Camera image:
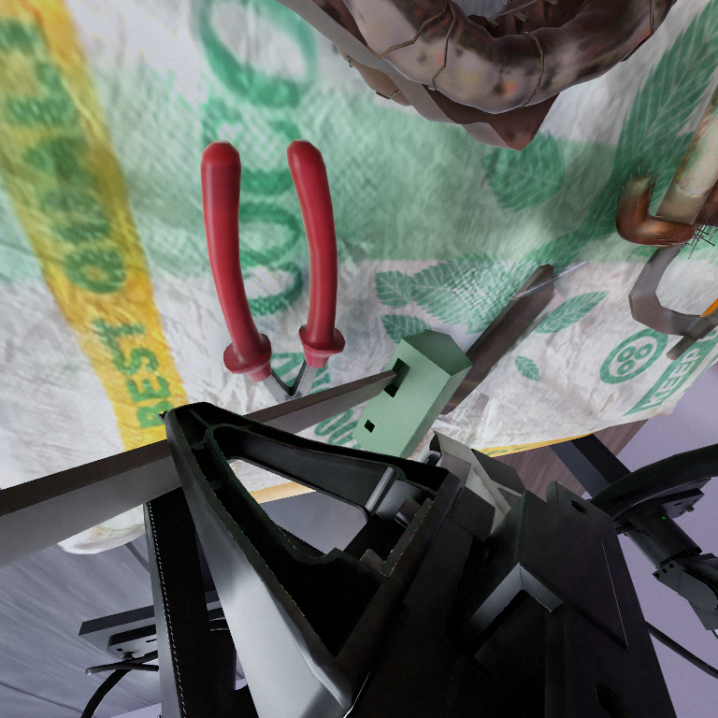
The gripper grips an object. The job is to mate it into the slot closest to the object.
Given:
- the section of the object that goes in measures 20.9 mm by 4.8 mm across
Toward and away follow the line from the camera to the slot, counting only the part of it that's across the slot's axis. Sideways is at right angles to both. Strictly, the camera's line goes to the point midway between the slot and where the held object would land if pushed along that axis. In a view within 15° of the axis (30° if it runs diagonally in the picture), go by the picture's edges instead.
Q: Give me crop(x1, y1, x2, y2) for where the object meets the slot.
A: crop(280, 310, 430, 460)
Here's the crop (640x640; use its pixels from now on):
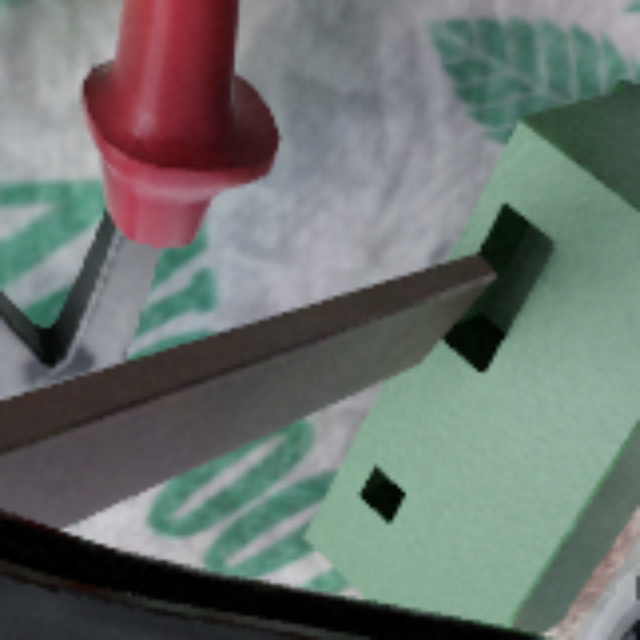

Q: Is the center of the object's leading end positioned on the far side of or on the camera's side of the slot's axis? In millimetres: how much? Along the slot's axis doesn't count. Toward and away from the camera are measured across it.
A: Far side, 5.7 mm

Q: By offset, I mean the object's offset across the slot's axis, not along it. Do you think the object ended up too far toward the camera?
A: No

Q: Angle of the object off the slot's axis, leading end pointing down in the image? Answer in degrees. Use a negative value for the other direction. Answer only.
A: 0.7

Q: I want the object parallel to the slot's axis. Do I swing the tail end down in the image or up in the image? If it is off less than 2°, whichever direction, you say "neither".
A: neither

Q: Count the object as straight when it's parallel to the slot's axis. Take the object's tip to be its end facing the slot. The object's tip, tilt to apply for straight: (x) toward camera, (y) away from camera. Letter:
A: x

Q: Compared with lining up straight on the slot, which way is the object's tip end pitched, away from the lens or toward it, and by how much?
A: Away from the lens, 11.4°

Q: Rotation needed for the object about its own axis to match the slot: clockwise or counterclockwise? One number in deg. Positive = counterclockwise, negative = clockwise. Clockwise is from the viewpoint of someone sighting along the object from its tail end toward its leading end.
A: 9.0

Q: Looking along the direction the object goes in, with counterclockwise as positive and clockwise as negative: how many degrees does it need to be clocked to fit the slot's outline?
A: 9.0°
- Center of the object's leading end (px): (448, 310)
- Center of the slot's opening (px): (493, 290)
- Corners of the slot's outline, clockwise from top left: (504, 201), (557, 244), (483, 376), (434, 333)
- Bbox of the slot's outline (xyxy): [434, 201, 557, 376]
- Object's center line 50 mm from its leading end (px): (280, 376)
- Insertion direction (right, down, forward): [0.63, -0.19, 0.76]
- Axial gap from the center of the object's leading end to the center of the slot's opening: 5.2 mm
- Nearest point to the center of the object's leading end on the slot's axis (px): (475, 298)
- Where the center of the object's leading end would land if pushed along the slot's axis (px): (466, 302)
